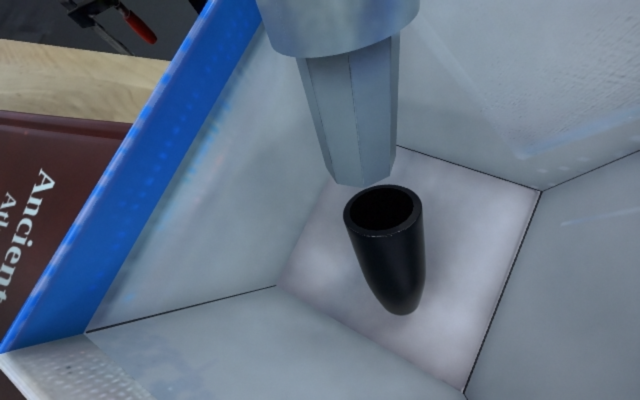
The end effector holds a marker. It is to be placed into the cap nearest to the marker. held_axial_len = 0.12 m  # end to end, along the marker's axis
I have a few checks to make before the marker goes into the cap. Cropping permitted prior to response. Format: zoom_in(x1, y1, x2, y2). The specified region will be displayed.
zoom_in(220, 0, 560, 340)
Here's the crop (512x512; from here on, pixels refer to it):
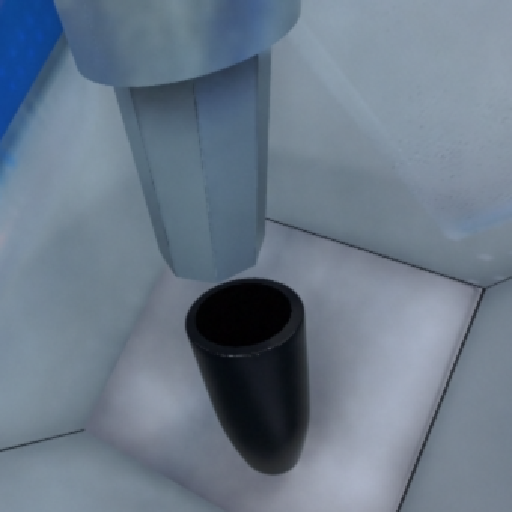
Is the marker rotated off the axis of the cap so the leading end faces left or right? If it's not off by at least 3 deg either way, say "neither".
Left
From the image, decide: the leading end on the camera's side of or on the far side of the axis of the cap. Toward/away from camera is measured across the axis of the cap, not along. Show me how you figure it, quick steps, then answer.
Leading end at [211, 243], cap at [241, 312]
Gap along the axis ≈ 17.8 mm
Pushed straight in, it lands at [230, 324]
Its miss has a component of 10.2 px towards the camera
Scale that way ≈ 3.59 px/mm
Offset = 10.2 / 3.59 = 2.8 mm
Final answer: Camera's side
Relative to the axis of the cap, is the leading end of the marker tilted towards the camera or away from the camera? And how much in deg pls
15 deg away
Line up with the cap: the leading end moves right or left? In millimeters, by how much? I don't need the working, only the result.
2.4 mm right
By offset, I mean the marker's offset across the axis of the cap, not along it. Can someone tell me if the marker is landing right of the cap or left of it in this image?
It's landing left of it.
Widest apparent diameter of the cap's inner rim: 97 px
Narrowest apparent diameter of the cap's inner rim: 62 px
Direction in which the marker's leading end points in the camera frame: [0.22, 0.59, 0.78]
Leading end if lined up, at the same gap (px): [223, 231]
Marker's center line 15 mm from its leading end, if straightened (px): [188, 148]
